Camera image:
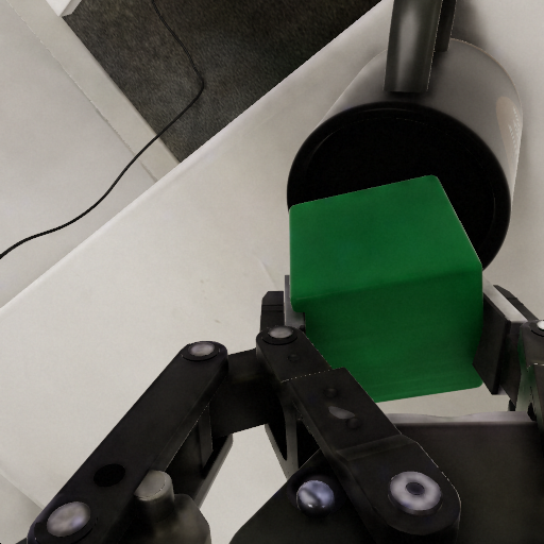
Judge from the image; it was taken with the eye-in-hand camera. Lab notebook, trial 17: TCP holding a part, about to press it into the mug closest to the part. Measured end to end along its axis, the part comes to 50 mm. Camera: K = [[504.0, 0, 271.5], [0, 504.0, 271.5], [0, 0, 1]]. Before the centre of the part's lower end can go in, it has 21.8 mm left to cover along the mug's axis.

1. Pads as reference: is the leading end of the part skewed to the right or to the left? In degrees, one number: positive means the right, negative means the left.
0

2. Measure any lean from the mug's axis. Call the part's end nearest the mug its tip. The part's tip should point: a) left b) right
b

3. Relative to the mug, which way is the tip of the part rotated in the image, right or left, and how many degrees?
Left, 21 degrees

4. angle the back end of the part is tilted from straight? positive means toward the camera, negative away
+5°

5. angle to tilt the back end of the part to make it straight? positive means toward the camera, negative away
-5°

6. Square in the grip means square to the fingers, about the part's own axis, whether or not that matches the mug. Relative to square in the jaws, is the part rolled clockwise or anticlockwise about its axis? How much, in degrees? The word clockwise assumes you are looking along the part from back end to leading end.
anticlockwise, 12 degrees

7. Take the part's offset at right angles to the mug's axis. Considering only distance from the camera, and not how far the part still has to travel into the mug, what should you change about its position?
Move it closer to the camera

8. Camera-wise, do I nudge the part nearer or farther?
nearer

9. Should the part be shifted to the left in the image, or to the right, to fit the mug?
It should be shifted to the right.

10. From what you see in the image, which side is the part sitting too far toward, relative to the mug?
The left

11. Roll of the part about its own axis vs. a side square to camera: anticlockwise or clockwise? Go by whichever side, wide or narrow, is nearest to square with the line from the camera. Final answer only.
clockwise
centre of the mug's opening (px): (387, 215)
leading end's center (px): (370, 247)
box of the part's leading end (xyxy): [287, 171, 444, 308]
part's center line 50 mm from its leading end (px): (394, 349)
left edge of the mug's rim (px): (296, 178)
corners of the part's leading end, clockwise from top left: (287, 204), (436, 171), (444, 285), (317, 308)
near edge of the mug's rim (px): (428, 125)
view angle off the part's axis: 37 degrees
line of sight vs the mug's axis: 32 degrees
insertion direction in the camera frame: [0.38, -0.58, 0.72]
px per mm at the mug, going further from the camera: 2.2
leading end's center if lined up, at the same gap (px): (374, 246)
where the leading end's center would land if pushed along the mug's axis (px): (384, 217)
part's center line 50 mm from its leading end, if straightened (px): (328, 340)
